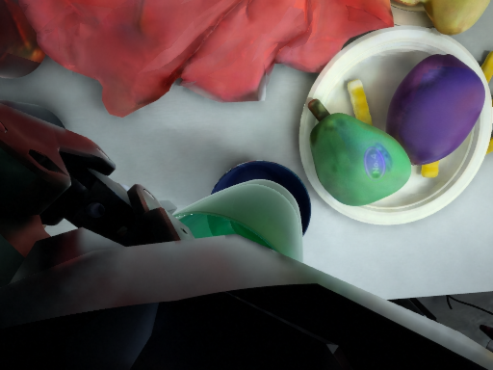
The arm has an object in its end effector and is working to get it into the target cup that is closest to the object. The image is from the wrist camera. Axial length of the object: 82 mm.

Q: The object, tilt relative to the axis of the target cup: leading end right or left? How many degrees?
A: Right, 22°
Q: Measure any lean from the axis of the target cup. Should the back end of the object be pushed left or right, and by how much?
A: Right, 22°
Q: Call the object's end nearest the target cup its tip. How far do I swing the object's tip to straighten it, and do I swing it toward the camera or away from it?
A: 5°, away from the camera
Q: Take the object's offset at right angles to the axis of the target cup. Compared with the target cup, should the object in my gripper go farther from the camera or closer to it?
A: It should go farther from the camera.
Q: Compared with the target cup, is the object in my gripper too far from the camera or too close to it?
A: It's too close to the camera.
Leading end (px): (263, 213)
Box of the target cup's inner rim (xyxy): [209, 162, 309, 259]
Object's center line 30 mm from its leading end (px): (250, 235)
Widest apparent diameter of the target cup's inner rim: 101 px
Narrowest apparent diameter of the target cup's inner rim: 96 px
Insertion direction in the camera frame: [-0.03, -0.20, 0.98]
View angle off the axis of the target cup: 17°
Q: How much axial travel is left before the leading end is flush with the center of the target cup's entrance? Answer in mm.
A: Hard to tell at this size: probably 4 to 28 mm. A closer look would help.
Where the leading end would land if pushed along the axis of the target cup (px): (261, 206)
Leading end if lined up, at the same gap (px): (261, 219)
